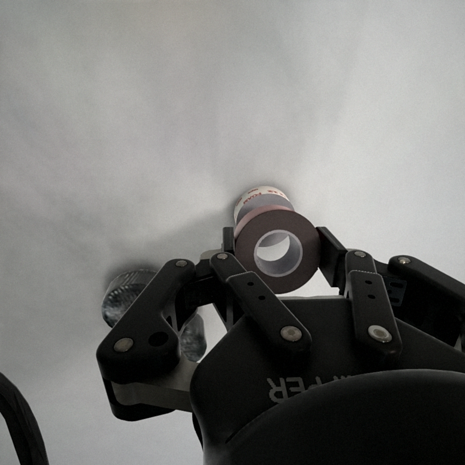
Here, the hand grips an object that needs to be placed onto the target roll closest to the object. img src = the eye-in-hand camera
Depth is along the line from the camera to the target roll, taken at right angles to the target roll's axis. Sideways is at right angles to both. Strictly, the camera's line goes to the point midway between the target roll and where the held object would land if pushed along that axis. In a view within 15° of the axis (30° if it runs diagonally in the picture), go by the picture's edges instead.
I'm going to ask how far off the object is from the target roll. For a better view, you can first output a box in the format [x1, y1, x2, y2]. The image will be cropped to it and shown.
[200, 160, 330, 290]
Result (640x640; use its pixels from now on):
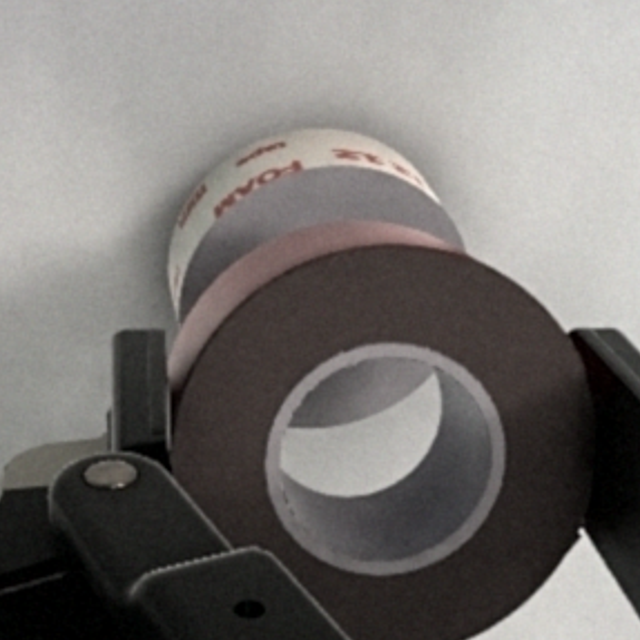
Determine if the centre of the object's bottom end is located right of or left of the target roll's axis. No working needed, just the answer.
Left
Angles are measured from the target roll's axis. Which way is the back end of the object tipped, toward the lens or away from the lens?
Toward the lens
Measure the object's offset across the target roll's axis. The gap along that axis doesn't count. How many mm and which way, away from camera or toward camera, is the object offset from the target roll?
2.6 mm away from the camera.
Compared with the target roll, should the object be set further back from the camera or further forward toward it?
Further forward
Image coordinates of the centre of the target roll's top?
(325, 304)
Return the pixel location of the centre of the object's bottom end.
(351, 409)
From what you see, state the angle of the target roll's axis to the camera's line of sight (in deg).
30
